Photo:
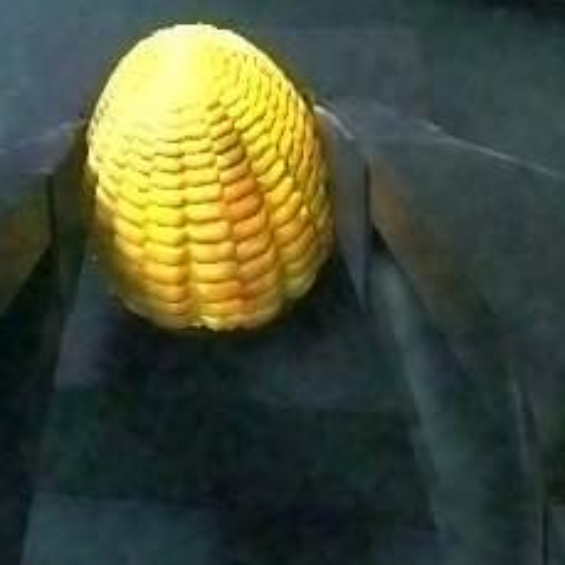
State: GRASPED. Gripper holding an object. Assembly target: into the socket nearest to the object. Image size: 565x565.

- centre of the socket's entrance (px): [211, 221]
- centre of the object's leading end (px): [210, 212]
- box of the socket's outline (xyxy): [96, 128, 329, 337]
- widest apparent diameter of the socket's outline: 234 px
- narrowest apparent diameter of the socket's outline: 208 px
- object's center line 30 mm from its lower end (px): [190, 90]
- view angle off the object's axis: 32.6°
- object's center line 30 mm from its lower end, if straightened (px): [190, 85]
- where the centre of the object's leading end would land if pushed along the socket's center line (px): [218, 267]
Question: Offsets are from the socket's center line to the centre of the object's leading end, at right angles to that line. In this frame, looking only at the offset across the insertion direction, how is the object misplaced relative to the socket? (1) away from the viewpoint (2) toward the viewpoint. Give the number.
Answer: 2
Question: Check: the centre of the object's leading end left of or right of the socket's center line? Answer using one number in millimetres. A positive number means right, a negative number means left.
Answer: 0.1
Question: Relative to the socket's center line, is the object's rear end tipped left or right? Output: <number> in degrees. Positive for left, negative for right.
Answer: 0.3
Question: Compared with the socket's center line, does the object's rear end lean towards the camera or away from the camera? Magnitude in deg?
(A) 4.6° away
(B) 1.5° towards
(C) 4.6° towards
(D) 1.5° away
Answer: B
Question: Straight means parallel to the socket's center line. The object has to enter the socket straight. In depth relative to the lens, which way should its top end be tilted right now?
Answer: Away from the lens
